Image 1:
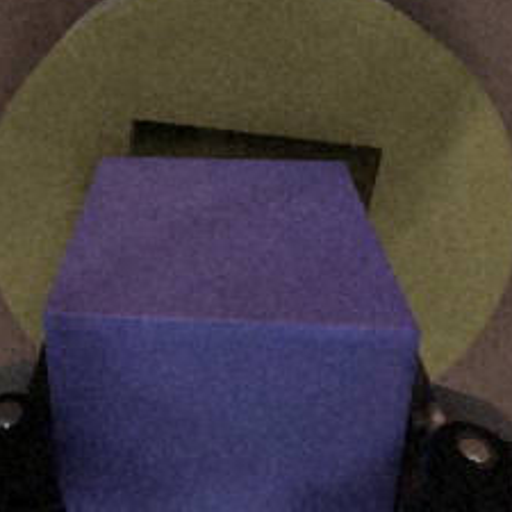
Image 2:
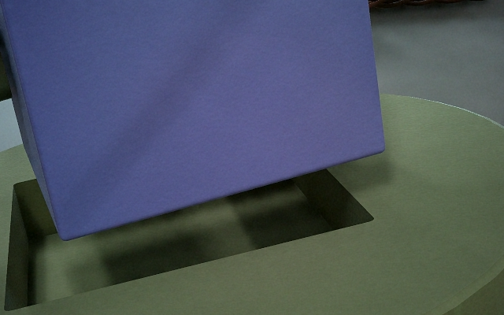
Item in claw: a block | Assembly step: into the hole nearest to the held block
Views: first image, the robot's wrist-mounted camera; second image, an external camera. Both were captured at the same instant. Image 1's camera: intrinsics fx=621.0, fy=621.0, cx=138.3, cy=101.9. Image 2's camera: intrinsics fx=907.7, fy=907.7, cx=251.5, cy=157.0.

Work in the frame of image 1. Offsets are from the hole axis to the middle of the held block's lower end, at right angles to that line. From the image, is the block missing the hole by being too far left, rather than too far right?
Yes
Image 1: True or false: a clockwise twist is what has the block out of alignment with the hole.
False
